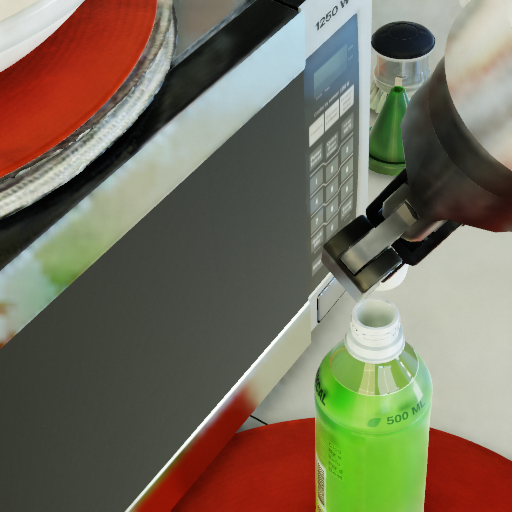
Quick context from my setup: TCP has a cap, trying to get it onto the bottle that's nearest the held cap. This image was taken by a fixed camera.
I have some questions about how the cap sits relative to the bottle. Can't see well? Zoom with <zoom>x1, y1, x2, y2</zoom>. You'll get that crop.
<zoom>300, 230, 450, 380</zoom>
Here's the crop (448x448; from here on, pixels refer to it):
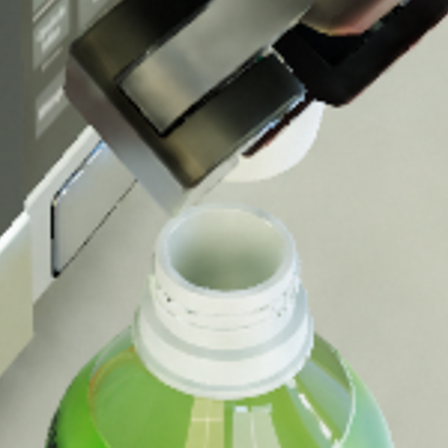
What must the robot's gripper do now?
Swing the cap's top 8° left and 11° to the far side, pivoting on its bottom. Then slide it straight on.
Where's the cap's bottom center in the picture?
(229,113)
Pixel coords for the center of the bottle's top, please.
(225,249)
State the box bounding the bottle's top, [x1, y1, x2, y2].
[154, 200, 295, 299]
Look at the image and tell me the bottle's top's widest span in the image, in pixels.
141
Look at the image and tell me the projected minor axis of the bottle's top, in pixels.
98
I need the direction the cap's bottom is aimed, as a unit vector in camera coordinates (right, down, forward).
[-0.09, 0.59, 0.80]
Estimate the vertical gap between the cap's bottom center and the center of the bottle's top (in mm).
32.9
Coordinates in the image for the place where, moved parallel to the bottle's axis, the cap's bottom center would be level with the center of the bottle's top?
(225,250)
